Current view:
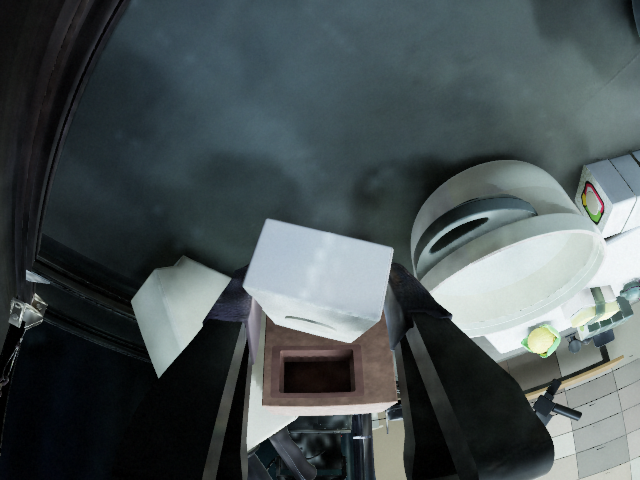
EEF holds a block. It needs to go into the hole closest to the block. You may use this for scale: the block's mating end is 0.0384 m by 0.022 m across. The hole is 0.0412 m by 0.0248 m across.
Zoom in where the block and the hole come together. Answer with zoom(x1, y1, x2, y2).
zoom(170, 130, 510, 470)
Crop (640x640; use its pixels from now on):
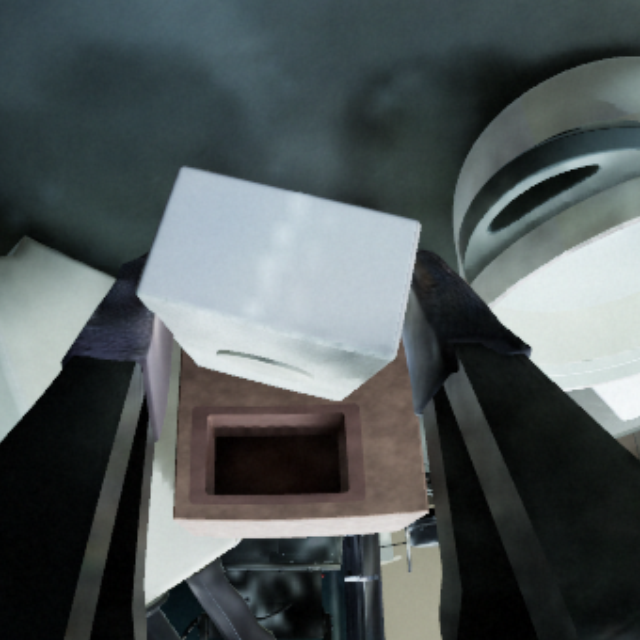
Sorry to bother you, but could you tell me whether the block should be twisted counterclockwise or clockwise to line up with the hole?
Counterclockwise
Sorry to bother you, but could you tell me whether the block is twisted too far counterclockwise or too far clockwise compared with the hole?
Clockwise
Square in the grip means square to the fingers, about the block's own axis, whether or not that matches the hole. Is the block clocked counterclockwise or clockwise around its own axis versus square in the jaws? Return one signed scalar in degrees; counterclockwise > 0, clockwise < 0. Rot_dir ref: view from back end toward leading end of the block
-15
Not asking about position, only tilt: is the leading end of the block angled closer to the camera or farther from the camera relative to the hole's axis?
farther
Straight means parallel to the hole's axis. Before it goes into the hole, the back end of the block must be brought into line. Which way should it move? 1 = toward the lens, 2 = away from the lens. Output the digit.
2
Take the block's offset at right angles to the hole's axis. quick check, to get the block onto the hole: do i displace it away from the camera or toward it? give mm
toward the camera, 21.6 mm
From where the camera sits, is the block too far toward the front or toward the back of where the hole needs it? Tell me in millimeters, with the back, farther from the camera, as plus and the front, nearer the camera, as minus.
+21.6 mm
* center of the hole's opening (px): (276, 454)
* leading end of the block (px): (278, 343)
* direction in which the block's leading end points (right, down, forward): [-0.01, 0.39, 0.92]
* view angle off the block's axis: 10°
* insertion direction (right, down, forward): [0.00, 0.61, 0.79]
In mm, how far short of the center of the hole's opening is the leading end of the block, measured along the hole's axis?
Can't tell exactly from nearly end-on: roughly 29 to 47 mm. A look from the side would settle it.
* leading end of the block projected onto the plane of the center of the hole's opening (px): (279, 386)
